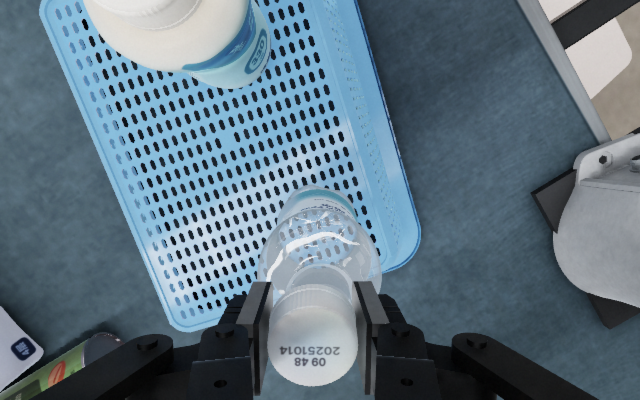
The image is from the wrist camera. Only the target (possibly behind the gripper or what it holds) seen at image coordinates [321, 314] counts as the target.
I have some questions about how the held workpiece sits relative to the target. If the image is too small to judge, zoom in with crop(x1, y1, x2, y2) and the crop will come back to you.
crop(230, 240, 380, 390)
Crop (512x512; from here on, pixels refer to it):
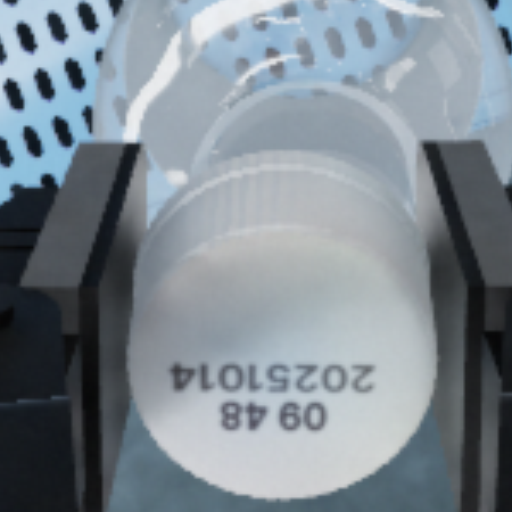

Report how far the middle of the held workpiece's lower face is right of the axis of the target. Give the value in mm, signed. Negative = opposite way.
-3.1

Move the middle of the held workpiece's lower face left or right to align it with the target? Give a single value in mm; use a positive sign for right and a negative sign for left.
3.1

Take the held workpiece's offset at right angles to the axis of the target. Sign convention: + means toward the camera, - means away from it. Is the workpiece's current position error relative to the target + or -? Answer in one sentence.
The error is +.

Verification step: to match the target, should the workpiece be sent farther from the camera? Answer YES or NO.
YES

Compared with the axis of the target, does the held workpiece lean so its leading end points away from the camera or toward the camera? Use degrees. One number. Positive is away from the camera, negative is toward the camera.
-4

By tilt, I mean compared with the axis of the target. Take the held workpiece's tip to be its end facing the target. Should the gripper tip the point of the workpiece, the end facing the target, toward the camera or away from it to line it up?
Away from it
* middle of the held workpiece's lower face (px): [282, 286]
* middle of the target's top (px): [311, 253]
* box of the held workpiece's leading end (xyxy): [133, 149, 430, 416]
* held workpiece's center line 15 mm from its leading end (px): [282, 372]
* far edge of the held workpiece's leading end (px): [286, 416]
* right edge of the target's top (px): [422, 250]
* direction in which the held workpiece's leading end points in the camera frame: [-0.01, -0.24, 0.97]
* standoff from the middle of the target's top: 14.6 mm
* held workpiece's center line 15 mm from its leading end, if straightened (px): [282, 361]
